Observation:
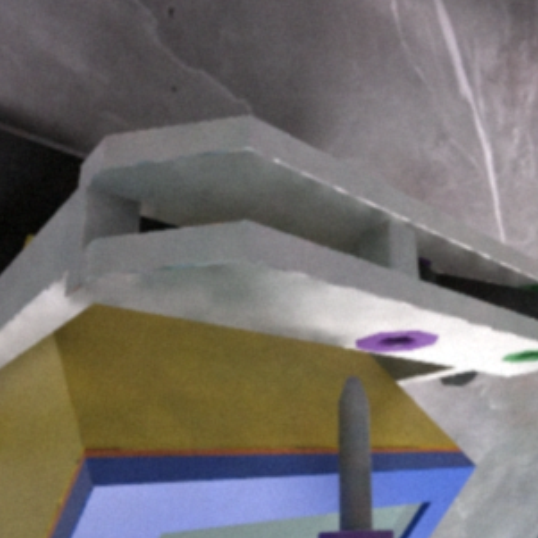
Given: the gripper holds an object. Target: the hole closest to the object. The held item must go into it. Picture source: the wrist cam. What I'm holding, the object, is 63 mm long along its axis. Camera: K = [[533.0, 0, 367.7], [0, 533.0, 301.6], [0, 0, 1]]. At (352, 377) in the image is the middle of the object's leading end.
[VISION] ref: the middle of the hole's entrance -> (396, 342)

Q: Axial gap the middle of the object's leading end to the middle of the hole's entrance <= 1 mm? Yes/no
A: No
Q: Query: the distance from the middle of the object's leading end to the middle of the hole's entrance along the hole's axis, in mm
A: 7.3 mm
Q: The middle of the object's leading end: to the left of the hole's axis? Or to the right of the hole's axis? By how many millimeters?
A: Left, 9.4 mm
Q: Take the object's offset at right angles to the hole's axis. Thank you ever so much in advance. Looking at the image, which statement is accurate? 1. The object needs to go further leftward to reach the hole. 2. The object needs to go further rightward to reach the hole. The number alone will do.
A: 2
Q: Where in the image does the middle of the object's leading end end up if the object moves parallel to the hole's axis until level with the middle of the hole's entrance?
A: (351, 341)
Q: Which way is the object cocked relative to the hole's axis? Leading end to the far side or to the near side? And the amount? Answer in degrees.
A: Far side, 6°
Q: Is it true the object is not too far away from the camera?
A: Yes
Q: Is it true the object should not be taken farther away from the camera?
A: No
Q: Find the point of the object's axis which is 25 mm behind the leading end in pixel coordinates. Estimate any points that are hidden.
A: (355, 511)
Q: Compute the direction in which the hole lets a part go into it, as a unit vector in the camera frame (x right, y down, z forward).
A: [-0.06, -0.95, 0.32]
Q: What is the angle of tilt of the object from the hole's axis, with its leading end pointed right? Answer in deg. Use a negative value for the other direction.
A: 1
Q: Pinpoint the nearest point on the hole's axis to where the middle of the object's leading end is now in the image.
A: (399, 376)
